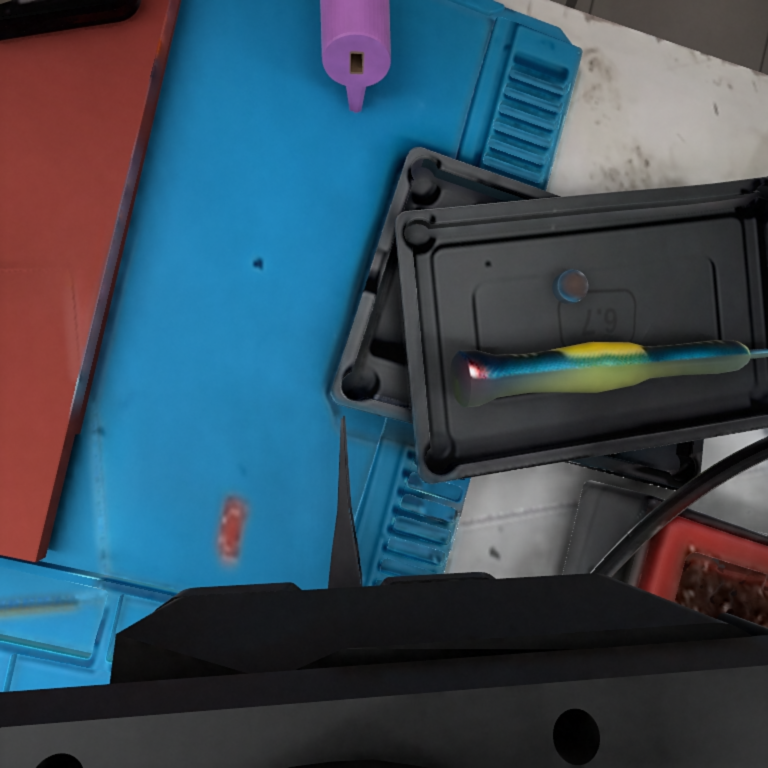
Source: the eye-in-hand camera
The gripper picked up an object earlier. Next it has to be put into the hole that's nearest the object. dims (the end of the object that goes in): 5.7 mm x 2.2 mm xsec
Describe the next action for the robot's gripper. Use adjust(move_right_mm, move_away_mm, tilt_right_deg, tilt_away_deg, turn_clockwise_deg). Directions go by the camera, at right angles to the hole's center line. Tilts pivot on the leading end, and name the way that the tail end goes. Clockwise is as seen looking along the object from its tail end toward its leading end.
adjust(6.8, 2.0, 0, -4, 6)
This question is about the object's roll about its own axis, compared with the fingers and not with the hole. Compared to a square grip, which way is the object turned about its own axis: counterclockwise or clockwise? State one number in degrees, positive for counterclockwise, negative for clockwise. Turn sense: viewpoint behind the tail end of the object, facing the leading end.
+6
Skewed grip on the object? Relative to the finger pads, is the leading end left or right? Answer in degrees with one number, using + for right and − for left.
0
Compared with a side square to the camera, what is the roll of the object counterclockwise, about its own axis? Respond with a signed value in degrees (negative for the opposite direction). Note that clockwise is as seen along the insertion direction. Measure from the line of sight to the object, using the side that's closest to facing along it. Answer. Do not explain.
+7
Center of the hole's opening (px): [356, 63]
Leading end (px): [342, 417]
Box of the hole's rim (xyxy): [350, 53, 362, 72]
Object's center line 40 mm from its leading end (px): [346, 553]
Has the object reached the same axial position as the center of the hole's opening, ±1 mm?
No
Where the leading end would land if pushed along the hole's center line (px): [332, 57]
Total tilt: 4 deg
